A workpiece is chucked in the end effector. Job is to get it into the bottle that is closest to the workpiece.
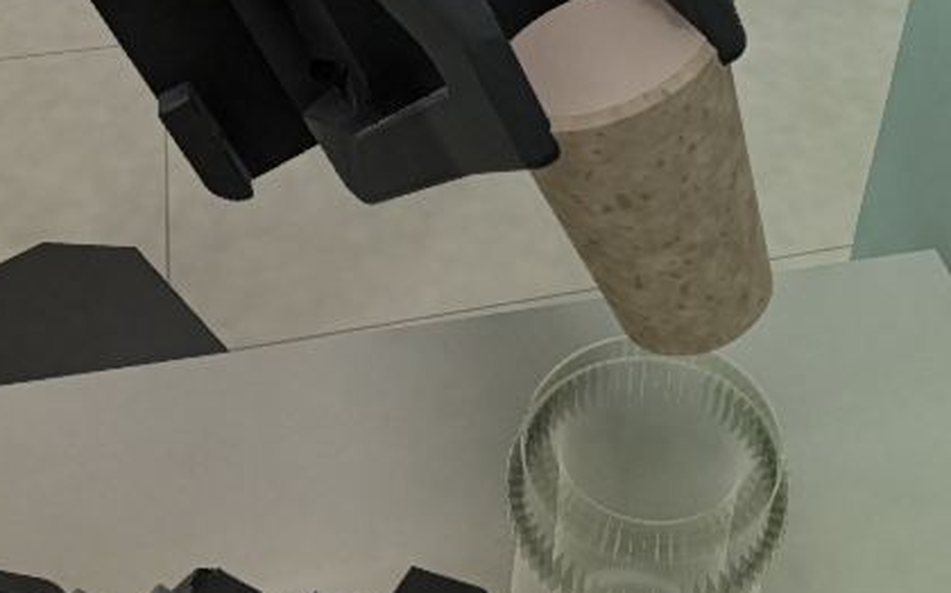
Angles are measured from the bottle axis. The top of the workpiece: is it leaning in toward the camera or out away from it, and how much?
Out away from the camera, 2 degrees
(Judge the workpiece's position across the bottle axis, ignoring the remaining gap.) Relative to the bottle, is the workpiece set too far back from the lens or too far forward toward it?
Too far back from the lens, 8.0 mm.
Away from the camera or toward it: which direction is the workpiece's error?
Away from the camera.
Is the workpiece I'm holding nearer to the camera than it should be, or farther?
It's farther than it should be.
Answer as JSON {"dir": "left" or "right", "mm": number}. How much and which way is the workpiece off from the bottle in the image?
{"dir": "right", "mm": 2.9}
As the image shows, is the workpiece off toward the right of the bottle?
Yes
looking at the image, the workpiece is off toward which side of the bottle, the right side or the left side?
the right side
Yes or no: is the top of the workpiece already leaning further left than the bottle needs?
yes
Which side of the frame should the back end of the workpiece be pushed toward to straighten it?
Right
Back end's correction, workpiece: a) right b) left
a
